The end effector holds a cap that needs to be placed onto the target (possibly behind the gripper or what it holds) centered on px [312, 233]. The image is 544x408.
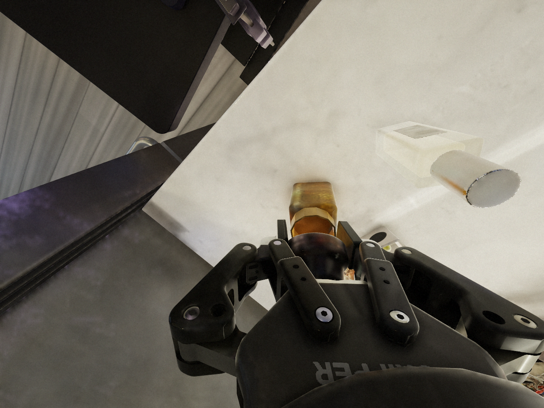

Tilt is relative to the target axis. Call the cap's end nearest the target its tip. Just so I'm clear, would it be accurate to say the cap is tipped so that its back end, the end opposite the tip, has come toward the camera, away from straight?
No
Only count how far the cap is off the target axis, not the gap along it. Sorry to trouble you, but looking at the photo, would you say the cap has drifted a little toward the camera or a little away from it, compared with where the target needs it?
toward
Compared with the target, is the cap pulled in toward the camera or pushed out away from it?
Pulled in
